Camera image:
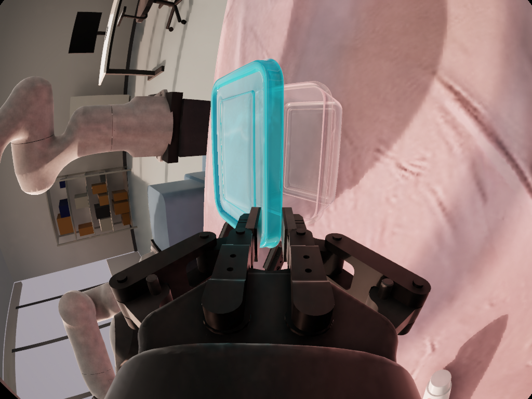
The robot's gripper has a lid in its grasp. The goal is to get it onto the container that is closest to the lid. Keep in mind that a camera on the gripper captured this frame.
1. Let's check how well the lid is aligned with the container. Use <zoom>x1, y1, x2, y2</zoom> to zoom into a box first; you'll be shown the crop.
<zoom>120, 20, 370, 270</zoom>
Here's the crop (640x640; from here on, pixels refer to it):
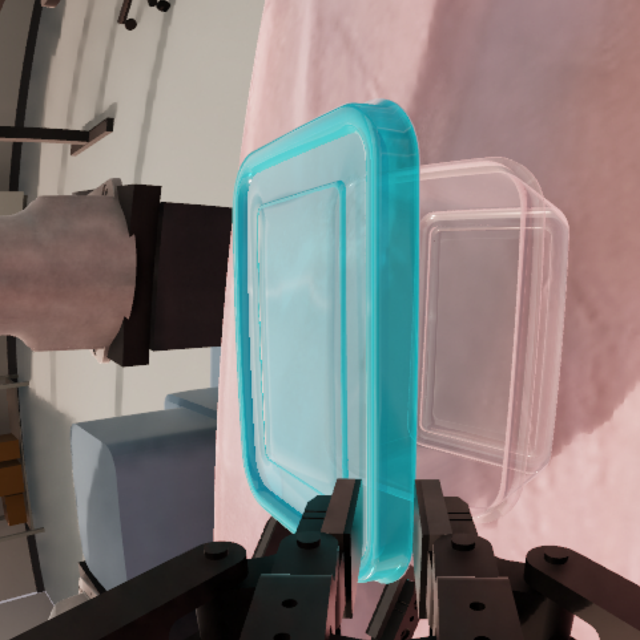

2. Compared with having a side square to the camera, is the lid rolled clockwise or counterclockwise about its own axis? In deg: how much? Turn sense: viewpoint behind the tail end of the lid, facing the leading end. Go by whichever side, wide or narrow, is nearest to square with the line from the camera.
6.9 deg clockwise

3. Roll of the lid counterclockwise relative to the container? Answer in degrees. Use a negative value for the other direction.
-0.3

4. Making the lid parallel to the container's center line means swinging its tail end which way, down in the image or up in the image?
up

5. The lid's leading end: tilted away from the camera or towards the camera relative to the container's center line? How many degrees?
12.7 deg towards

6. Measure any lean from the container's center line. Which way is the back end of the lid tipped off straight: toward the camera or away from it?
The back end is tipped away from the camera.

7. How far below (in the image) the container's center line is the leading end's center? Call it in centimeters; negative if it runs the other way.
0.07

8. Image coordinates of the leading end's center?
(317, 340)

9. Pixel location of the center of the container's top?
(408, 335)

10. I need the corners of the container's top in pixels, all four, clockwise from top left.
(329, 181), (528, 155), (500, 533), (320, 470)

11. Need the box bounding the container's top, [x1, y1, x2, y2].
[320, 155, 528, 533]

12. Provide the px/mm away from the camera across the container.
1.9

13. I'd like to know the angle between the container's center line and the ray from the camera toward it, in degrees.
40.9

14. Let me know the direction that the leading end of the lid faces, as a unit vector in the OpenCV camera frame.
[0.84, -0.17, 0.52]

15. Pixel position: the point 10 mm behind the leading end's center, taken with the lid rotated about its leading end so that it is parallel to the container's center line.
(293, 341)

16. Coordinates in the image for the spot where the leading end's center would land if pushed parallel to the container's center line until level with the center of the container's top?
(410, 337)

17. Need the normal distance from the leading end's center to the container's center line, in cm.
0.13

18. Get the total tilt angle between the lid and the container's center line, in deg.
12.8
